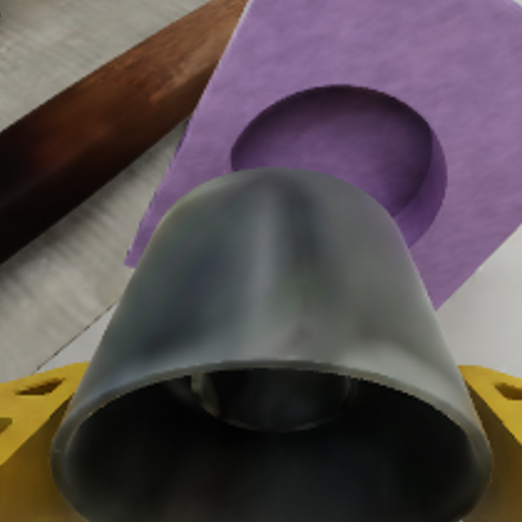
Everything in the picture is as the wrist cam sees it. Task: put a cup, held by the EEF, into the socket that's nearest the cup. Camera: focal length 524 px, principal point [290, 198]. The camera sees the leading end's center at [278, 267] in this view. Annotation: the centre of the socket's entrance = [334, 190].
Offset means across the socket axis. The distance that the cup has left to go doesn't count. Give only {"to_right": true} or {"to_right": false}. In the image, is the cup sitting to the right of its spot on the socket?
{"to_right": false}
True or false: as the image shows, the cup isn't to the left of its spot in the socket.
False
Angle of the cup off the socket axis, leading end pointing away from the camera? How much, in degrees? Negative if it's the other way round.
-4
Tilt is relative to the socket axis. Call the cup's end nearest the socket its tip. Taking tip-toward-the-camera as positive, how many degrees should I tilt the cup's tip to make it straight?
-4 degrees
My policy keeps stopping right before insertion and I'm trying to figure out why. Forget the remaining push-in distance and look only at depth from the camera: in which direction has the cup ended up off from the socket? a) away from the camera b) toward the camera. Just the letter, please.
b
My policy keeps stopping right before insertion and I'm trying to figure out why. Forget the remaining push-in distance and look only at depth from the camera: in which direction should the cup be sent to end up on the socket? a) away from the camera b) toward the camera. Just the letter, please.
a
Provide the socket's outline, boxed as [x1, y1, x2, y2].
[223, 85, 446, 274]
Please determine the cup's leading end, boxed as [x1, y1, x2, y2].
[151, 163, 404, 346]
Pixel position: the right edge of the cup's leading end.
[404, 262]
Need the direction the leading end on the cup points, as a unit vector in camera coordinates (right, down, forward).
[0.00, -0.60, 0.80]
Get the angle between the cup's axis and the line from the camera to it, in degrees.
45 degrees
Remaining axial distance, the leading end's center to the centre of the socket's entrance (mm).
34 mm
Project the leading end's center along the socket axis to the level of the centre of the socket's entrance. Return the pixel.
[281, 180]
